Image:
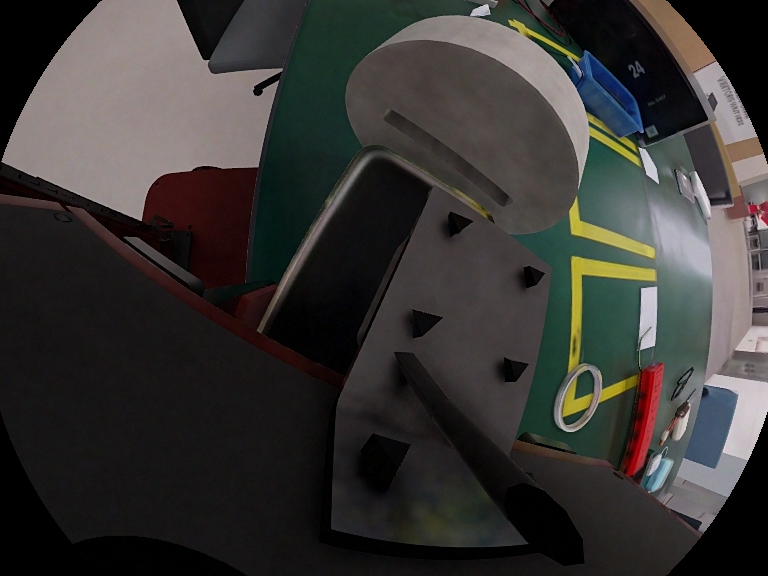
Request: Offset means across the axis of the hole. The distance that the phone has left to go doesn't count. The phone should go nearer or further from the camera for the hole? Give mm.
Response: Nearer, 2.3 mm.
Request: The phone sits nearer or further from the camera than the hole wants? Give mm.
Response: Further, 2.3 mm.
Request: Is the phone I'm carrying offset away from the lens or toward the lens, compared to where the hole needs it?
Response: It's offset away from the lens.
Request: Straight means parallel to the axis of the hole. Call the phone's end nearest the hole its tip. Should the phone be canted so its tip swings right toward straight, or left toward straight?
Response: Right
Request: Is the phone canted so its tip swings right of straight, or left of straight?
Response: Left
